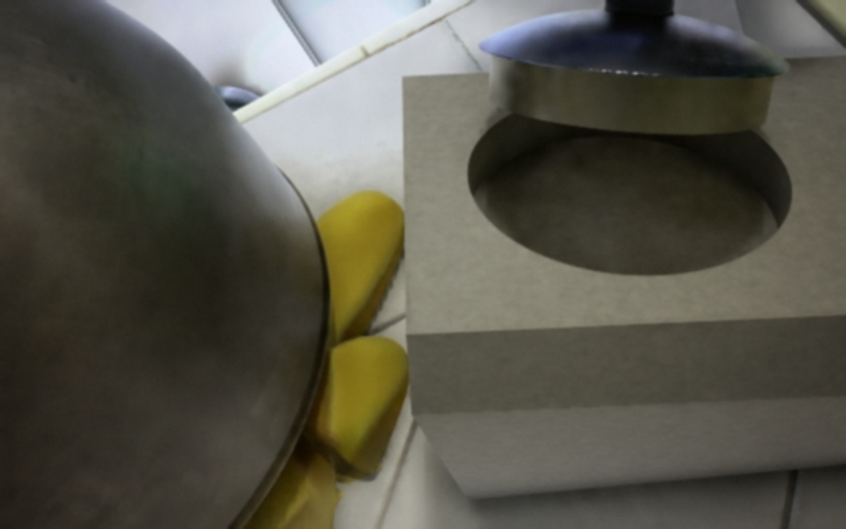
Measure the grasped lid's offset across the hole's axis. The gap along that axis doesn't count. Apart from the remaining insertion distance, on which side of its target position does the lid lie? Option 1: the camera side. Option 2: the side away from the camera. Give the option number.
2
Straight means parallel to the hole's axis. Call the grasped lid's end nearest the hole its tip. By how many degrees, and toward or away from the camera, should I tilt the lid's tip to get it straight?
21 degrees, away from the camera.
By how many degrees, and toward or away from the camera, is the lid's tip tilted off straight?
21 degrees, toward the camera.
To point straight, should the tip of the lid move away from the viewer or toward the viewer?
away
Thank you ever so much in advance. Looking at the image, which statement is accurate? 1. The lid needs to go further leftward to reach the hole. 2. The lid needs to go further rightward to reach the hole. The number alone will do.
2
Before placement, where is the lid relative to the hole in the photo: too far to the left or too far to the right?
It's too far to the left.
